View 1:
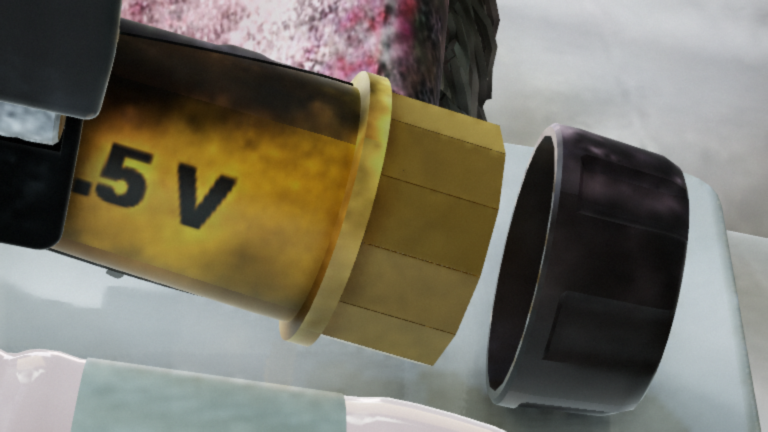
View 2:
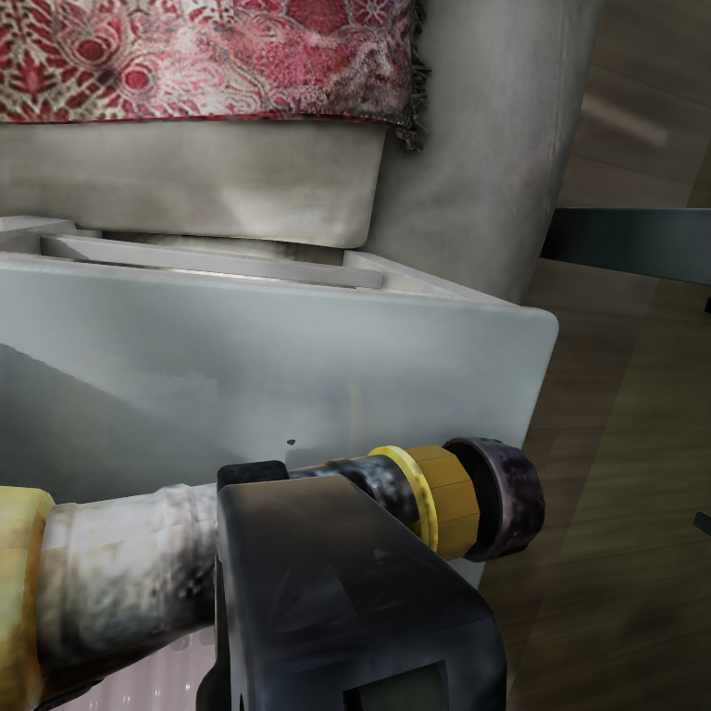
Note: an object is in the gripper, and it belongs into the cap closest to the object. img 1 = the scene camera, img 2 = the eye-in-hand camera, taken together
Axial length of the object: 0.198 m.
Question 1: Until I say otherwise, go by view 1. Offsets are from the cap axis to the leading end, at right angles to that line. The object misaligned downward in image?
No
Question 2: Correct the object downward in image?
Yes
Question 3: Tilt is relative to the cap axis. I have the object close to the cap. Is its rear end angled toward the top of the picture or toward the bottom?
Top
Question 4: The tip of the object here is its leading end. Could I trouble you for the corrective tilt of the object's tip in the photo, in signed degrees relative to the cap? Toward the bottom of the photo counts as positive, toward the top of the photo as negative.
-4°
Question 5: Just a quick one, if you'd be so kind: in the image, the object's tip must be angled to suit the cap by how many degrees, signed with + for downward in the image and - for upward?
-4°
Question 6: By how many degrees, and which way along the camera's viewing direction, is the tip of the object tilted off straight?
6° away from the camera
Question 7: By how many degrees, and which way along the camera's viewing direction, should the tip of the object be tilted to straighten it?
6° toward the camera
